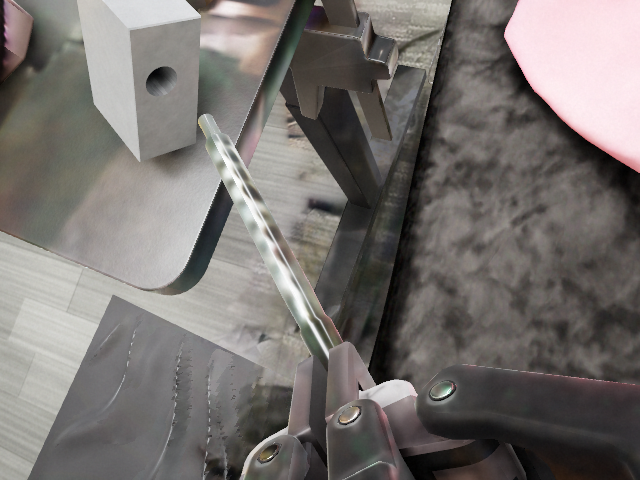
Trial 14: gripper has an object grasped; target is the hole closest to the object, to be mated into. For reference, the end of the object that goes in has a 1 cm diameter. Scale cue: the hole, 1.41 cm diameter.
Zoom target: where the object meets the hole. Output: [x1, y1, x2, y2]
[110, 30, 270, 190]
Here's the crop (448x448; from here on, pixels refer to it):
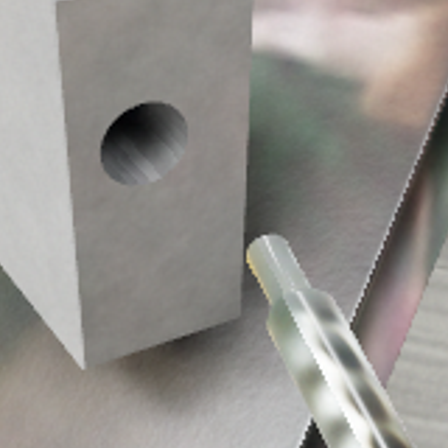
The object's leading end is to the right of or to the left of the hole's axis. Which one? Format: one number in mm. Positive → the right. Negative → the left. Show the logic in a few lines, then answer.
Leading end at [266, 250], hole at [144, 144]
Gap along the axis ≈ 28.4 mm
Pushed straight in, it lands at [162, 135]
Its miss has a component of 19.4 px to the right
Scale that way ≈ 6.72 px/mm
Offset = 19.4 / 6.72 = 2.9 mm
=> 2.9
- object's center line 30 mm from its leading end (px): [350, 407]
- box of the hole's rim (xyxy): [100, 101, 187, 185]
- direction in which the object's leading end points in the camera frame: [-0.46, -0.79, 0.39]
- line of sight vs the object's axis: 48 degrees
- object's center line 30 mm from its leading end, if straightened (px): [389, 386]
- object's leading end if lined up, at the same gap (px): [248, 261]
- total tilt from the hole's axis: 12 degrees
